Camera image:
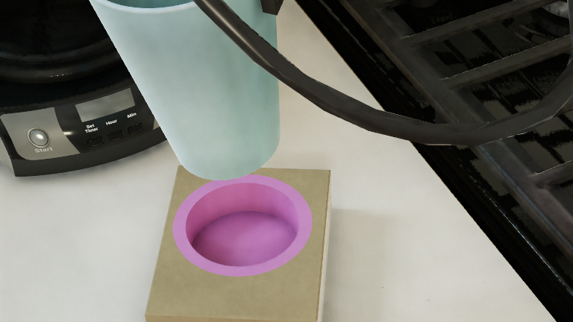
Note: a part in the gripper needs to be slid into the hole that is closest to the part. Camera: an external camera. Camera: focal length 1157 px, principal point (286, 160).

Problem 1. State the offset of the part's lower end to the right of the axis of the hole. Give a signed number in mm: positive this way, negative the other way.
-2.9
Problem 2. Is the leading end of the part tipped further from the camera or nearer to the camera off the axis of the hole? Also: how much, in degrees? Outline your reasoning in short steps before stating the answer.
Leading end at (228, 142)
50 mm back along its center line: (209, 73)
If it were straight, that would be at (220, 68)
The difference has a component of 3.5 px nearer to the camera
At about 1.28 px/mm, that's 3.5 / 1.28 = 2.7 mm
Its top leans asin(2.7 / 50) = 3° that way, so its leading end points further from the camera
So: 3° further
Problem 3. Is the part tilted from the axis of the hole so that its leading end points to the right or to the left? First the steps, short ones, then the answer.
Leading end at (228, 142)
50 mm back along its center line: (209, 73)
If it were straight, that would be at (220, 68)
The difference has a component of 11.9 px to the left
At about 2.03 px/mm, that's 11.9 / 2.03 = 5.9 mm
Its top leans asin(5.9 / 50) = 7° that way, so its leading end points to the right
So: right
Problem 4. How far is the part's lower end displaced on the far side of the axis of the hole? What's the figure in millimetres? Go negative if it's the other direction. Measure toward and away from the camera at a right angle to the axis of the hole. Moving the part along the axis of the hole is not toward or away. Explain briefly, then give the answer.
Leading end at (228, 142), hole at (242, 223)
Gap along the axis ≈ 82.5 mm
Pushed straight in, it lands at (240, 247)
Its miss has a component of 24.3 px nearer to the camera
Scale that way ≈ 1.27 px/mm
Offset = 24.3 / 1.27 = 19.1 mm
So: -19.1
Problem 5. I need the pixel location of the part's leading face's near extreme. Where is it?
(233, 180)
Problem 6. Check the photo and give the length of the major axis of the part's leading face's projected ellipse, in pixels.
104
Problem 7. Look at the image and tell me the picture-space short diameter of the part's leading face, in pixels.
74
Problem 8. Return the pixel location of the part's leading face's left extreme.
(177, 152)
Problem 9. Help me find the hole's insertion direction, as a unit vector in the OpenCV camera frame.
[0.04, 0.72, 0.69]
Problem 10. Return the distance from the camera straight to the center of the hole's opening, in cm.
67.9 cm
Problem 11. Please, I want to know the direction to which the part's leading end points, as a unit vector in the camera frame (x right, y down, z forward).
[0.15, 0.67, 0.73]
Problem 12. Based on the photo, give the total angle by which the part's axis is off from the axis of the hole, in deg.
7
